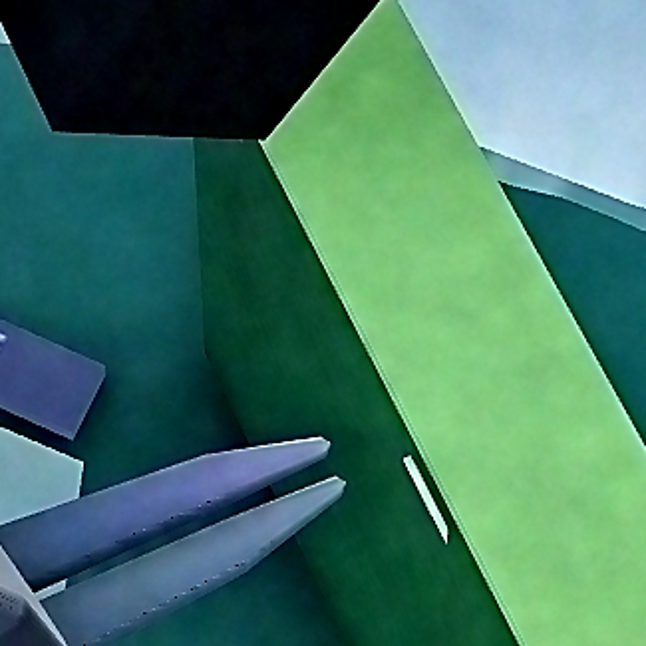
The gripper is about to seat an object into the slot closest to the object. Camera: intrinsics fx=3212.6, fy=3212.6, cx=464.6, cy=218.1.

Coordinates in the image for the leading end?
(339, 461)
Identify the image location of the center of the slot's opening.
(425, 493)
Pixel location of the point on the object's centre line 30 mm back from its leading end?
(103, 565)
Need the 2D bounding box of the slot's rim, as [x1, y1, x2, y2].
[402, 442, 448, 544]
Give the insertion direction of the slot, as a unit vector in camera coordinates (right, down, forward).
[0.90, -0.35, 0.25]
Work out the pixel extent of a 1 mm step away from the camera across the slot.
1.8
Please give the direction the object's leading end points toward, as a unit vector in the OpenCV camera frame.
[0.90, -0.39, 0.20]
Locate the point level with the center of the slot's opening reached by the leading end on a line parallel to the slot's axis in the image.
(401, 436)
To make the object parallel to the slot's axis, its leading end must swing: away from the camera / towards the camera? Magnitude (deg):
away, 3°
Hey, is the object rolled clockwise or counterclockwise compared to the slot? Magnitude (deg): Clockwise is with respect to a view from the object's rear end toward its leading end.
clockwise, 1°
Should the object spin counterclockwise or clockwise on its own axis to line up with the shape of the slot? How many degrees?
counterclockwise, 1°
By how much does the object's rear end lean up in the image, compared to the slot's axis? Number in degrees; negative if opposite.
-2
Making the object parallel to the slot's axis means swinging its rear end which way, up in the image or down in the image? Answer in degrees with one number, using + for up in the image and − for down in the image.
2
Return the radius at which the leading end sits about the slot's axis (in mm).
7.2 mm
